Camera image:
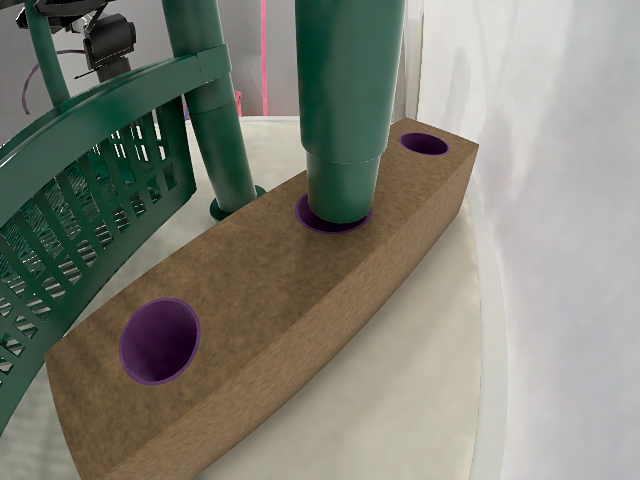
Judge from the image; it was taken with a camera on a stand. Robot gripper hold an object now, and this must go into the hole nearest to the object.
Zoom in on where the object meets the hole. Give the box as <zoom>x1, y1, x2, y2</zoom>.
<zoom>120, 0, 470, 350</zoom>
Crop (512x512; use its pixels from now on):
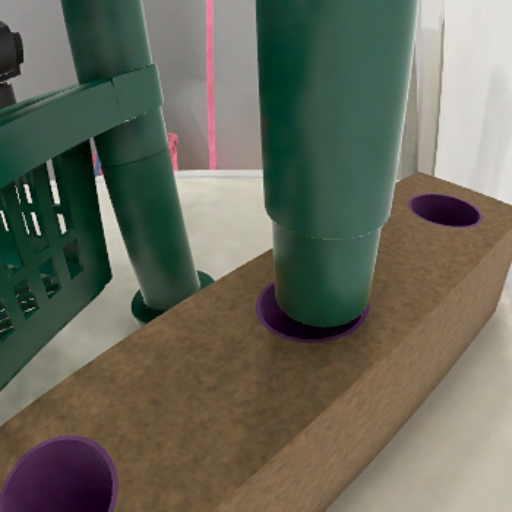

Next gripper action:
Swing the object's tail end 3° to the left and 5° further from the camera, pivoting on its lower end. Move the object 2.0 mm to the left and 1.0 mm further from the camera. Then slide it straight in.
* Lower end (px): (322, 293)
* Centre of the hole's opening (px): (312, 302)
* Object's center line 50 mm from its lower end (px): (336, 18)
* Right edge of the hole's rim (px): (364, 302)
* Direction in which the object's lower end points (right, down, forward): [0.00, 0.63, 0.78]
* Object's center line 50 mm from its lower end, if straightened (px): (316, 17)
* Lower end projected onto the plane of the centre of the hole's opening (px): (322, 305)
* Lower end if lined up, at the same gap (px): (312, 290)
